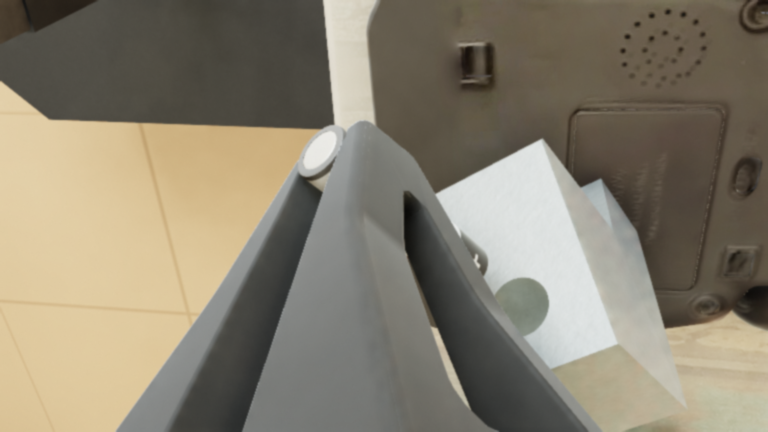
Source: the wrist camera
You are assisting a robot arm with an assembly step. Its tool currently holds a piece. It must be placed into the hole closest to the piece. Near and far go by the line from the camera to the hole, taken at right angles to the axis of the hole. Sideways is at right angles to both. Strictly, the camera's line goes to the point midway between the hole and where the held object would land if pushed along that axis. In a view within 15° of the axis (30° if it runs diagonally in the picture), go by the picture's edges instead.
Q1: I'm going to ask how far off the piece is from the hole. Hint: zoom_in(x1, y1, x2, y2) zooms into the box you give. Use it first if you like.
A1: zoom_in(370, 160, 590, 380)
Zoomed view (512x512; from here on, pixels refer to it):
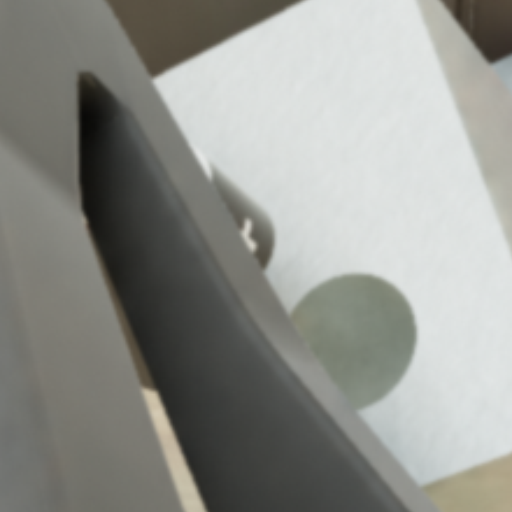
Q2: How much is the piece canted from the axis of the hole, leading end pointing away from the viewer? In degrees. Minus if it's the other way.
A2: -8
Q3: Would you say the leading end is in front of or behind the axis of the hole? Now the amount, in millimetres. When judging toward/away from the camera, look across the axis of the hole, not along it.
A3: Behind, 8.8 mm
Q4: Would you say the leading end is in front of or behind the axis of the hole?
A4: Behind
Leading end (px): (234, 260)
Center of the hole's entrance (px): (346, 341)
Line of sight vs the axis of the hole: 32 degrees
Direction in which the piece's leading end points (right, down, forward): [0.63, 0.50, 0.60]
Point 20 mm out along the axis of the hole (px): (237, 252)
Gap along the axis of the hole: 7.6 mm
